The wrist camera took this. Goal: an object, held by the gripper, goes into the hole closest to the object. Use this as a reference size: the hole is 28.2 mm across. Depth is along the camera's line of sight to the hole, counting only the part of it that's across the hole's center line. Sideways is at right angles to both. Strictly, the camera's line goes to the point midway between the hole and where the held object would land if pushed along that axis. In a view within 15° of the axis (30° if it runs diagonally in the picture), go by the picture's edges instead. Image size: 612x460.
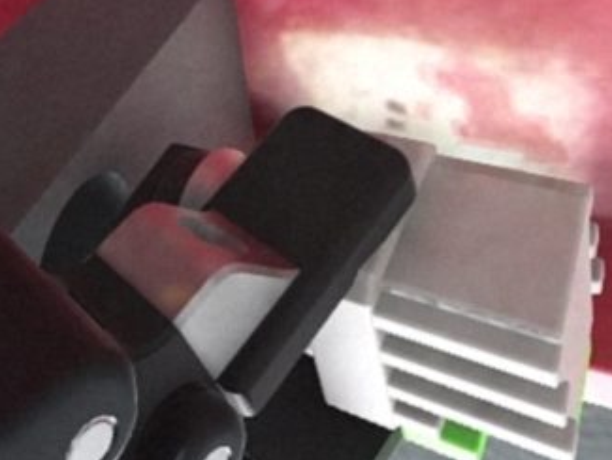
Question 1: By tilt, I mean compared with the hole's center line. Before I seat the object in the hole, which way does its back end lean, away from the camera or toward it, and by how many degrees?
Toward the camera, by 7 degrees.

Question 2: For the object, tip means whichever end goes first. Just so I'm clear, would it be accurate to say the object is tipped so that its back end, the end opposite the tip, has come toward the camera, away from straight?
Yes

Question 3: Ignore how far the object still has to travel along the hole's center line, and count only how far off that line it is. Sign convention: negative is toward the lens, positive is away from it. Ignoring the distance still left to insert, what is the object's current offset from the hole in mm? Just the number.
1.7

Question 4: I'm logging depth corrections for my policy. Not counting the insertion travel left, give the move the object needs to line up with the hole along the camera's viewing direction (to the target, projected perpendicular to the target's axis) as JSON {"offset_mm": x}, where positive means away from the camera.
{"offset_mm": -1.7}

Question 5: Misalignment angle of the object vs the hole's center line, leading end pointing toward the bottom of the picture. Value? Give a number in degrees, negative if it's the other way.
1

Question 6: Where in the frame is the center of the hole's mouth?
(88, 252)

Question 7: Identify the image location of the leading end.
(147, 201)

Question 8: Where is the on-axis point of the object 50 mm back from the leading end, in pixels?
(421, 282)

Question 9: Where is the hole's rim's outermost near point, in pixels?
(46, 242)

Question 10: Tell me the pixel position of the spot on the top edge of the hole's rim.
(115, 173)

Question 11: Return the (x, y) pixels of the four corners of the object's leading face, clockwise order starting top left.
(170, 138), (185, 182), (122, 269), (103, 223)

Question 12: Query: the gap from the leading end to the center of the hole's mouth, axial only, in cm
0.73 cm

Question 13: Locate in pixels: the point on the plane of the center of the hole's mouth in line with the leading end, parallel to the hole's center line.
(113, 190)
